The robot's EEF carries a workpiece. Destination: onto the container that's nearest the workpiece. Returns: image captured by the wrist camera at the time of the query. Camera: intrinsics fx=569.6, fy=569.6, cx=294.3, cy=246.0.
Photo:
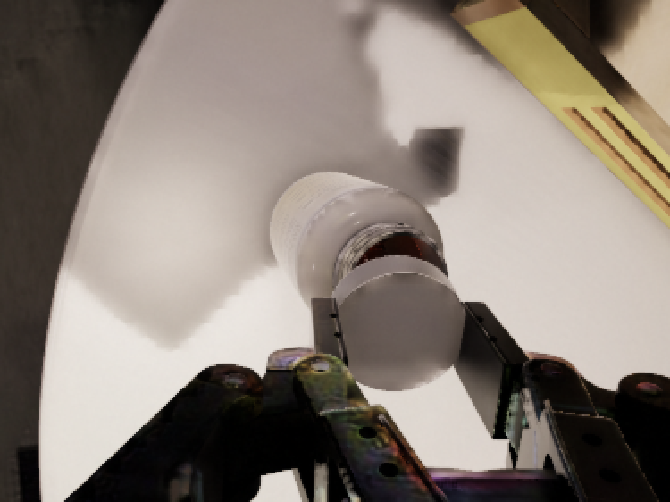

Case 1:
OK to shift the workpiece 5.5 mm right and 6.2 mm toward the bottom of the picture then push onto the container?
No. That move goes the wrong way. Tilt the workpiece's rear end 11° right and 10° toward the top of the picture, pivoting on its leading end. Shift the workpiece 5.5 mm right and 6.2 mm toward the top of the picture. Then guide it straight on.
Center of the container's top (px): (398, 285)
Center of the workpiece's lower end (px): (392, 315)
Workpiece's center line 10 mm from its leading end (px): (398, 333)
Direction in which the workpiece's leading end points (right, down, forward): [-0.01, -0.39, 0.92]
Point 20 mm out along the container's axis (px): (423, 305)
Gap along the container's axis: 10.3 mm
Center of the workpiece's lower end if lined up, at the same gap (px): (410, 295)
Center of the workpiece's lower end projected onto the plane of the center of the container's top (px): (380, 304)
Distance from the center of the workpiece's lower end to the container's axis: 8.3 mm
